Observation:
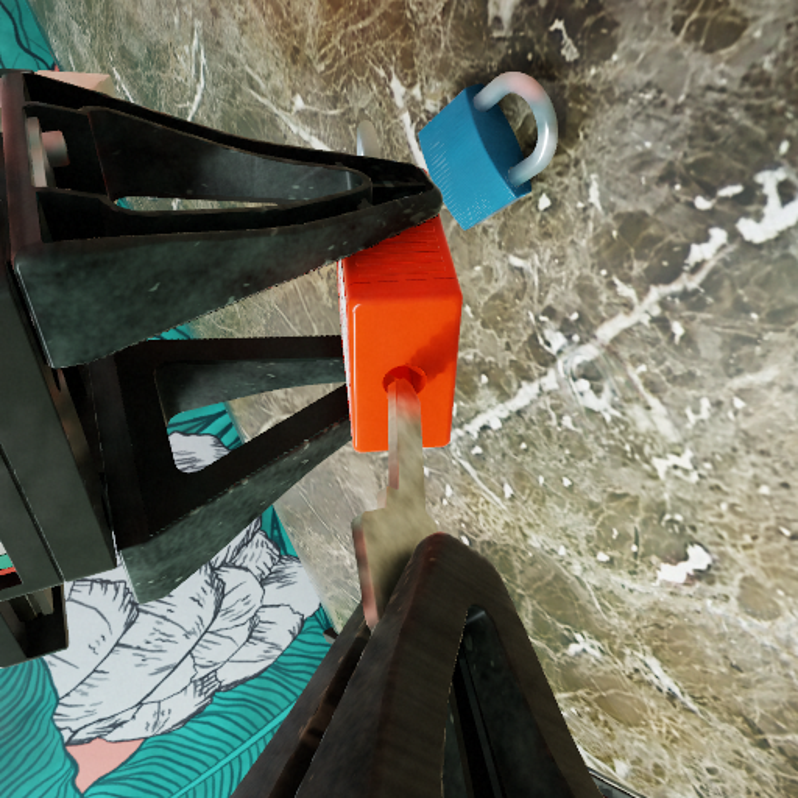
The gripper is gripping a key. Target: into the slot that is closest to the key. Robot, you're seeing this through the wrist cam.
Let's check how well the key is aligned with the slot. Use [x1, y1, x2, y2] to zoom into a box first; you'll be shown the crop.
[330, 350, 490, 510]
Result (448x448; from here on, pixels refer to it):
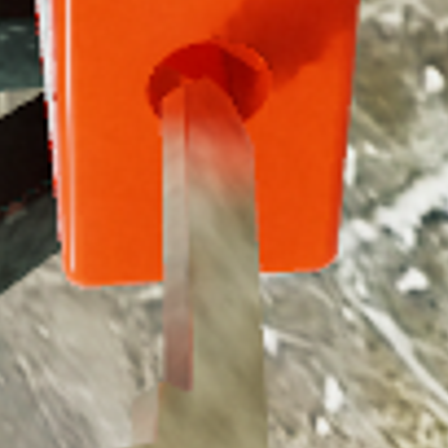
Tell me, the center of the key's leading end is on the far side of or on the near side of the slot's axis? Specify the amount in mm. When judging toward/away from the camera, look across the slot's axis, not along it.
0.1 mm to the near side
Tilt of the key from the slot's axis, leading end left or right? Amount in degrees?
6° right
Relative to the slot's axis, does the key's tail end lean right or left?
Left
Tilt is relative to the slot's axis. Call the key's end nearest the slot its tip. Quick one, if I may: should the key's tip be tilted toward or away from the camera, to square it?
Toward
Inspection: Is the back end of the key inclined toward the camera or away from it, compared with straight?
The back end is inclined 2° toward the camera.
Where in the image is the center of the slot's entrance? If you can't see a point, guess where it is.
[208, 87]
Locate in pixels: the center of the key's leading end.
[207, 93]
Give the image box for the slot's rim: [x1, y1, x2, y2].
[146, 40, 271, 132]
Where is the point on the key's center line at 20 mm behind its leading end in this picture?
[213, 316]
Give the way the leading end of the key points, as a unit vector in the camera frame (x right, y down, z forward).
[-0.01, -0.68, 0.73]
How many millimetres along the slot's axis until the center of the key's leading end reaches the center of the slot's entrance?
0.7 mm
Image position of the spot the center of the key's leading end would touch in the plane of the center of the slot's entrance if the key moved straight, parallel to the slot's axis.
[205, 86]
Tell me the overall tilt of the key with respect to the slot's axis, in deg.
6
